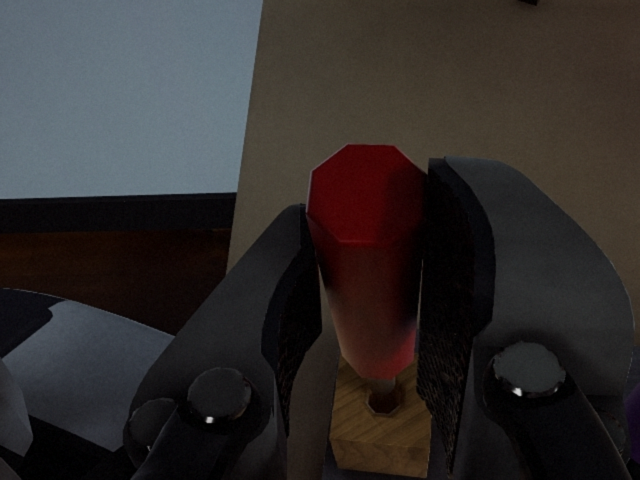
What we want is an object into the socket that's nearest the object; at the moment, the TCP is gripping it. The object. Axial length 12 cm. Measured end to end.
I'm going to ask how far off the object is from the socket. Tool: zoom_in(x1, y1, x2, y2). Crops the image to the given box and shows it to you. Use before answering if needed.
zoom_in(310, 310, 450, 450)
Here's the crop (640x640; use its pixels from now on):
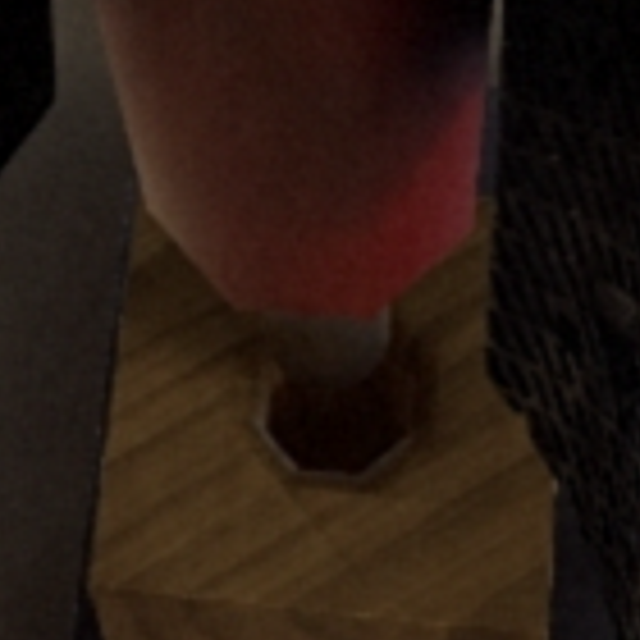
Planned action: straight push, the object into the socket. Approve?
No. Swing the object's top 8° away from the camera, pivoting on its leading end. Move the object 3.8 mm toward the camera. Then push it straight in.
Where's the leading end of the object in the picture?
(326, 329)
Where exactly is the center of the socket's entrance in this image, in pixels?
(334, 389)
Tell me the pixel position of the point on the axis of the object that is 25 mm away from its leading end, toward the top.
(318, 231)
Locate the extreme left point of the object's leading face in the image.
(263, 332)
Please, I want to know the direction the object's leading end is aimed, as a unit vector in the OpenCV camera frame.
[0.10, 0.43, 0.90]
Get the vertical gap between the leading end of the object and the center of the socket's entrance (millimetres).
1.1
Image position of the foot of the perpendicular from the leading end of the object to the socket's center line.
(333, 384)
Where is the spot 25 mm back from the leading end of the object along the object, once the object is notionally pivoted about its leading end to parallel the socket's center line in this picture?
(316, 178)
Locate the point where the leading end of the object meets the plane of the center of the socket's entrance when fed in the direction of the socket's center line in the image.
(326, 335)
